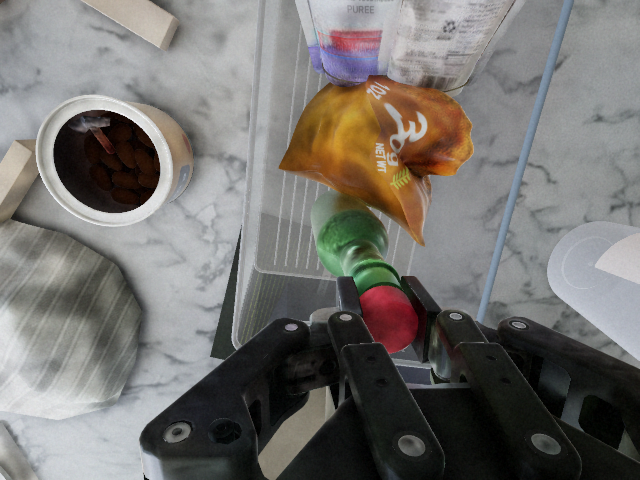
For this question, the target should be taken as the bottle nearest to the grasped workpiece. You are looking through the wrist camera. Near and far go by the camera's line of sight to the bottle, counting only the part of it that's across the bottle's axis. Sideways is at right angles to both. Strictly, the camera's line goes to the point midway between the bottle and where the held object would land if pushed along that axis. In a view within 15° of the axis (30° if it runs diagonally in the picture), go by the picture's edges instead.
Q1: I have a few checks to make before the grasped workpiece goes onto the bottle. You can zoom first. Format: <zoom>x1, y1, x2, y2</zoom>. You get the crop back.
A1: <zoom>310, 260, 420, 370</zoom>
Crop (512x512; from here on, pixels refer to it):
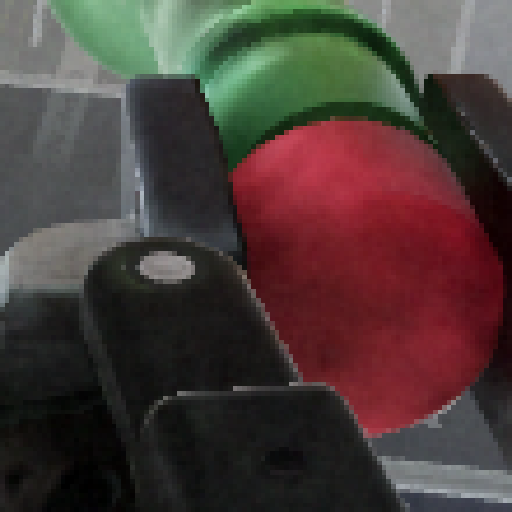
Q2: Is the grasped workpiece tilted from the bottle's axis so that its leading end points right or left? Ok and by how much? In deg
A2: right, 2 deg
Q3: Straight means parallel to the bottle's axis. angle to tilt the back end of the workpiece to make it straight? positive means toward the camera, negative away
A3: +4°
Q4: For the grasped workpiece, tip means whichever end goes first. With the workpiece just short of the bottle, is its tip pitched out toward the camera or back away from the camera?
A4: Out toward the camera
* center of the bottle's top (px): [339, 208]
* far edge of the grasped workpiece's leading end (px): [384, 335]
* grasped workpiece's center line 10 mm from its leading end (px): [359, 299]
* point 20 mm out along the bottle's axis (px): [396, 319]
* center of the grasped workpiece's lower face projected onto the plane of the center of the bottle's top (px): [326, 220]
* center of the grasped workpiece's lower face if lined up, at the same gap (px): [348, 223]
